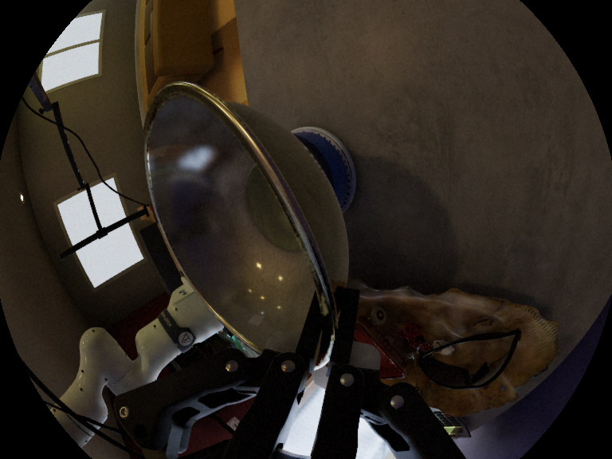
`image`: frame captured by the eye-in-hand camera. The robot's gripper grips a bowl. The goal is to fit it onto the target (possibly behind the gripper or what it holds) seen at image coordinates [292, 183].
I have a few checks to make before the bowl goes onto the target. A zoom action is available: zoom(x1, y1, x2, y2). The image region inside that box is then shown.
zoom(140, 50, 430, 340)
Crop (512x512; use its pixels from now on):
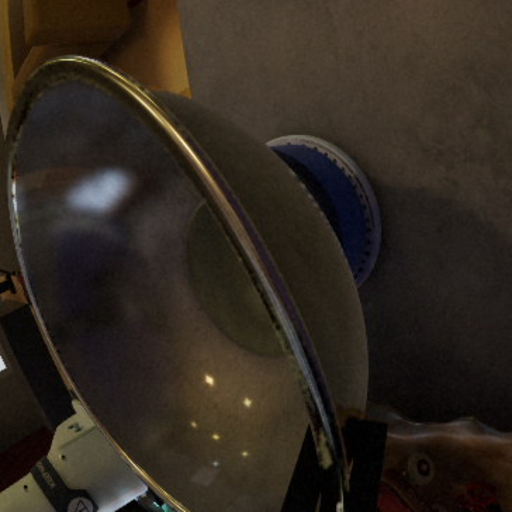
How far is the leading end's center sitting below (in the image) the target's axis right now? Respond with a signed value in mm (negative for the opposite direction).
15.4
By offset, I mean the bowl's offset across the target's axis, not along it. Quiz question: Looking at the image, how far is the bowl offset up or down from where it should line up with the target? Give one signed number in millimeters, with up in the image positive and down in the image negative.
-15.4 mm
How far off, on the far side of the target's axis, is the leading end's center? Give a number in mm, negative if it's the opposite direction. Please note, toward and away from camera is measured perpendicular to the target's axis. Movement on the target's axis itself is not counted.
-8.0
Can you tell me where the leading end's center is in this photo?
(243, 280)
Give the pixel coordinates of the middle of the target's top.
(268, 235)
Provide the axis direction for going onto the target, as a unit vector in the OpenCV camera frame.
[0.61, -0.42, 0.68]
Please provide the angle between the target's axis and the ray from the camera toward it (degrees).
45
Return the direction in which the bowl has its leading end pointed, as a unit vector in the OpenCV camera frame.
[0.60, -0.43, 0.68]
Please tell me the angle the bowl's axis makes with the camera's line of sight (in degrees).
51
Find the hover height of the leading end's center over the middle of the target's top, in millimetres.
35.4
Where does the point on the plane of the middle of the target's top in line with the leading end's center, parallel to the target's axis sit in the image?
(289, 256)
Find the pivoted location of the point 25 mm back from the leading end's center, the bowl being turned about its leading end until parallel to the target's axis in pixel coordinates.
(203, 301)
